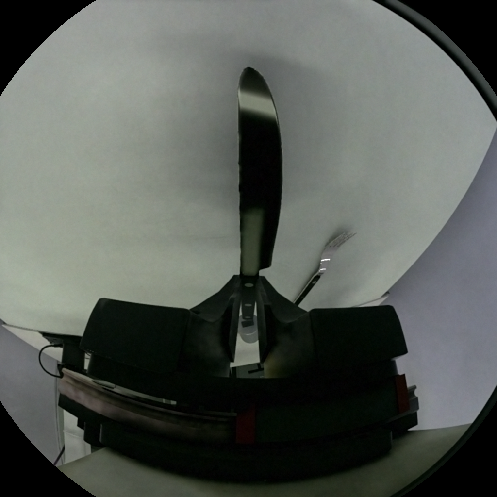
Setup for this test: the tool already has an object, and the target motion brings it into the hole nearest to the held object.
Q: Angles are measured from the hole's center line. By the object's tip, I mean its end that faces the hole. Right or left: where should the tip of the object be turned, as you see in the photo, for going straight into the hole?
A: right
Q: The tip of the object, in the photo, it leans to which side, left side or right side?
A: left
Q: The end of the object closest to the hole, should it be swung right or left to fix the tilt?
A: It should be swung right.
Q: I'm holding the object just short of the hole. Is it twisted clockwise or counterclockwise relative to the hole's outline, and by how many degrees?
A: Clockwise, 14 degrees.
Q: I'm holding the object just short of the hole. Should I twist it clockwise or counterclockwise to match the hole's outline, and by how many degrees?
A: Counterclockwise, 14 degrees.
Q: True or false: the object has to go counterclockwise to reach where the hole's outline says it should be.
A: True.
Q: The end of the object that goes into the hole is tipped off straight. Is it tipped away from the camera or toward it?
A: away
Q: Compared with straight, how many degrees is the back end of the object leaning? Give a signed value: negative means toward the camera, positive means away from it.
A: -8°
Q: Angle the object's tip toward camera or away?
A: toward
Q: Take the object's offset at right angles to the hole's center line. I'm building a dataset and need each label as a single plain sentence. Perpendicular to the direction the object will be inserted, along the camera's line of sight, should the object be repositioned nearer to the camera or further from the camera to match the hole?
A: It should be repositioned nearer to the camera.
